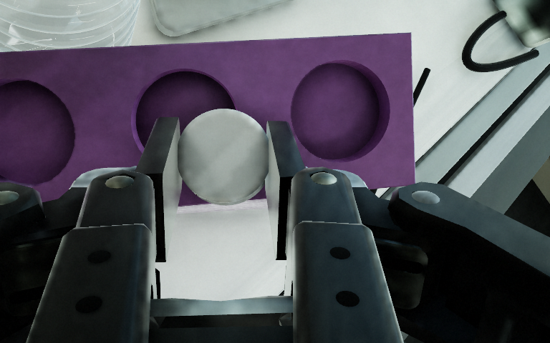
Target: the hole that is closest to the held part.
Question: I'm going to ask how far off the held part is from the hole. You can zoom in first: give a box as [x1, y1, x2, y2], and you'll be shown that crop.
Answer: [90, 0, 430, 340]
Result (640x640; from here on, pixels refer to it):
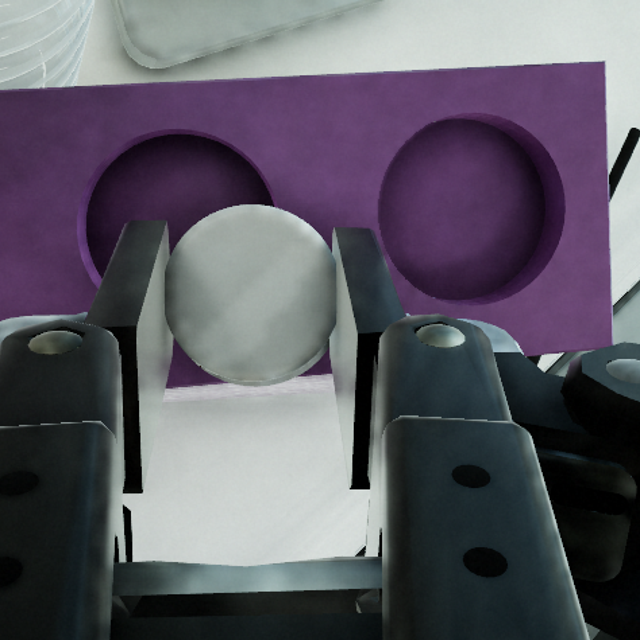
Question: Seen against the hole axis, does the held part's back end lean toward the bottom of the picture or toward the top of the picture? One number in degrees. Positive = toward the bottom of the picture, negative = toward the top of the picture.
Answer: -10
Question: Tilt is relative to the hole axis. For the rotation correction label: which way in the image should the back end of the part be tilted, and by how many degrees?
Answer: Right, 4°
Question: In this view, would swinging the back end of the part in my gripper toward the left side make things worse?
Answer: Yes
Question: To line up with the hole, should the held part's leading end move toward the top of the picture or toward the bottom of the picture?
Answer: Up
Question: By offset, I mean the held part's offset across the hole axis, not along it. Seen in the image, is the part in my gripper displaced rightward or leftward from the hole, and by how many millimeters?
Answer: Rightward, 12 mm
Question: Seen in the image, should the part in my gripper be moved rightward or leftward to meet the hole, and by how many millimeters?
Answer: Leftward, 12 mm
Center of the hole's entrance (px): x=180, y=230
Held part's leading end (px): x=256, y=300
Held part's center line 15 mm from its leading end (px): x=252, y=292
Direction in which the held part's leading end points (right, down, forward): [-0.06, 0.05, 1.00]
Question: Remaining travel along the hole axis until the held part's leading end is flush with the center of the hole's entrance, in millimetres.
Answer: Hard to tell from nearly end-on: about 2 to 18 mm. A side view would settle it.
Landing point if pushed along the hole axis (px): x=254, y=295
